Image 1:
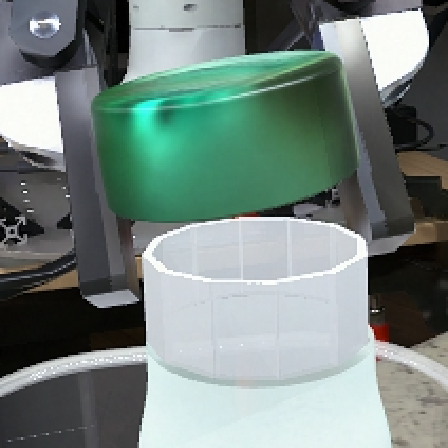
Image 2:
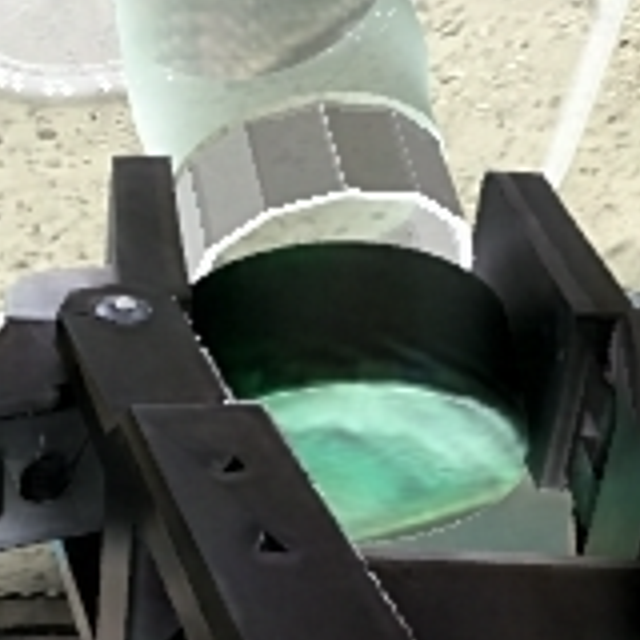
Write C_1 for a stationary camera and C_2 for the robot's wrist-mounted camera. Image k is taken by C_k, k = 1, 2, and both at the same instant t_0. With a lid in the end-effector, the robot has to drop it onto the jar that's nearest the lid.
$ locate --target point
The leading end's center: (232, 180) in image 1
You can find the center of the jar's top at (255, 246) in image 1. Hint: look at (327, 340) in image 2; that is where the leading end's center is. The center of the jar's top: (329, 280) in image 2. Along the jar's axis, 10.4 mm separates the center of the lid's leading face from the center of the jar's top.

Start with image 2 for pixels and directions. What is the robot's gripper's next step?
Tilt the lid's back end 8 degrees right, pivoting on its leading end. Shift the lid 2.1 mm right and 3.5 mm away from the camera. Then guide it straight on.
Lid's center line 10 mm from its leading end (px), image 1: (222, 120)
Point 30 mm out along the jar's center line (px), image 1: (248, 59)
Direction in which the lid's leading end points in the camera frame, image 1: [0.17, 0.97, 0.16]
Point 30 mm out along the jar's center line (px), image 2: (389, 500)
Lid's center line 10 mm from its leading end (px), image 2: (334, 415)
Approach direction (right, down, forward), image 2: [-0.10, -0.77, 0.63]
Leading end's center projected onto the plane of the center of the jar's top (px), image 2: (309, 269)
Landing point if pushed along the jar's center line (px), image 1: (235, 242)
